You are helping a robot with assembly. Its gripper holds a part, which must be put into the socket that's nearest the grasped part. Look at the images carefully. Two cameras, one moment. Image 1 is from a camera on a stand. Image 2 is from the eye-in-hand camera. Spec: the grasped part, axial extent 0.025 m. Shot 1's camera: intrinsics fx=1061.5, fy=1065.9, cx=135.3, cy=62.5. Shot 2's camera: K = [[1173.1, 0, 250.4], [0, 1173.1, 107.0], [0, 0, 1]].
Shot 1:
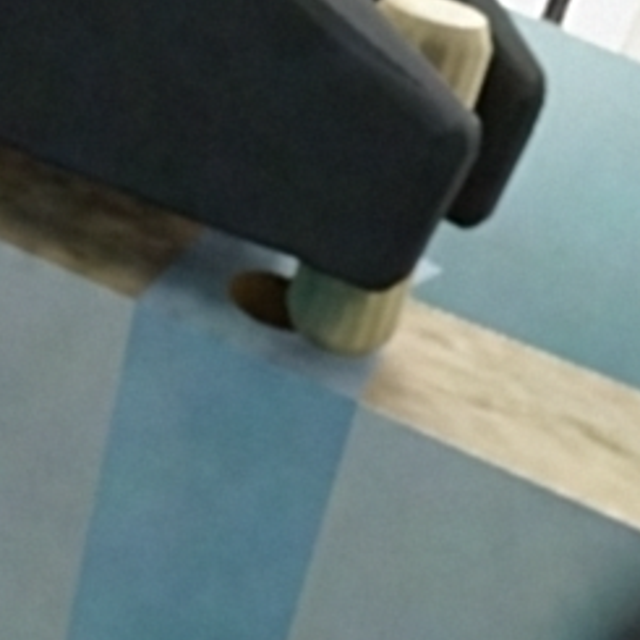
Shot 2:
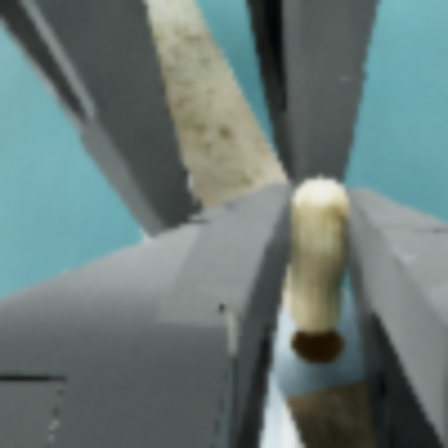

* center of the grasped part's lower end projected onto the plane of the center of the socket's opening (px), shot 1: [334, 334]
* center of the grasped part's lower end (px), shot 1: [336, 330]
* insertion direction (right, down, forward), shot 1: [-0.21, 0.92, 0.34]
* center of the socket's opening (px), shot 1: [279, 300]
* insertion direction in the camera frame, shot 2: [0.00, 0.82, 0.57]
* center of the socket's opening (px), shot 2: [317, 343]
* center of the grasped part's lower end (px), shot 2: [314, 318]
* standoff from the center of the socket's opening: 0 mm
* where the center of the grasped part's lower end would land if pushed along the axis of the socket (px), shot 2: [314, 320]
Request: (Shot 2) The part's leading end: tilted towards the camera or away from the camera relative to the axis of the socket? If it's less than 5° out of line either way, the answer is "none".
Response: none
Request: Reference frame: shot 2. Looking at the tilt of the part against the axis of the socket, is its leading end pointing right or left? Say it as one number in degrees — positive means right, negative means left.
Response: 0
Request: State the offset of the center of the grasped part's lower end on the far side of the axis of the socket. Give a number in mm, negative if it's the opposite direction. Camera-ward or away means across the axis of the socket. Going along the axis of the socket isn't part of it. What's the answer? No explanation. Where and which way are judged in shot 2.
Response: 5
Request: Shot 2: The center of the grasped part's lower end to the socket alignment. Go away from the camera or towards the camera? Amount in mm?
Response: 5 mm towards
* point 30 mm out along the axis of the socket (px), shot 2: [325, 185]
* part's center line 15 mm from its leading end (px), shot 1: [393, 144]
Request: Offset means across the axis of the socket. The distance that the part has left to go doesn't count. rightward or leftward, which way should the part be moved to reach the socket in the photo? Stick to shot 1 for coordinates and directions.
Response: leftward
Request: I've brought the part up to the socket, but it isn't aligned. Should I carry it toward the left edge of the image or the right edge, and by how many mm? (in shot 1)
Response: The left edge, 4 mm
